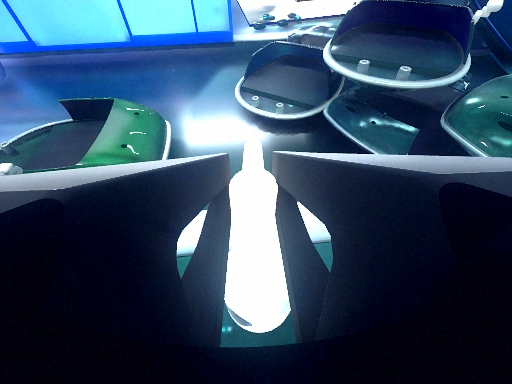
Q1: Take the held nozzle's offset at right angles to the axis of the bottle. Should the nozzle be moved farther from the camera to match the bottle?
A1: No
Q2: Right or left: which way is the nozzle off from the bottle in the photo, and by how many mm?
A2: Left, 3 mm
